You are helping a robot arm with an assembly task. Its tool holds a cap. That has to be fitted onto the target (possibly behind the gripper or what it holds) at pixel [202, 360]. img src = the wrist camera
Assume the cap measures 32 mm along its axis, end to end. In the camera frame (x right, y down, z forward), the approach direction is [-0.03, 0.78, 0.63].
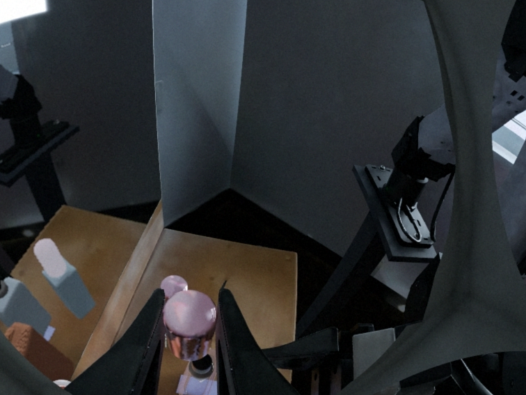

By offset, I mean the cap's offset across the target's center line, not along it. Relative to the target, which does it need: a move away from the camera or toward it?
away
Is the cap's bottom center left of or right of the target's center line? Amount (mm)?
left, 6.5 mm
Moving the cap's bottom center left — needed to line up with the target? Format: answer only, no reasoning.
no
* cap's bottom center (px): (190, 340)
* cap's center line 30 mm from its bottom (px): (190, 312)
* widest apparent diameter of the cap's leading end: 44 px
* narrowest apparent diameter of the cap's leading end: 40 px
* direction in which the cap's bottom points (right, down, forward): [-0.03, 0.77, 0.63]
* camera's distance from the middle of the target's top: 16.3 cm
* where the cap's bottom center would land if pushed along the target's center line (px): (190, 364)
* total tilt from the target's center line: 0 degrees
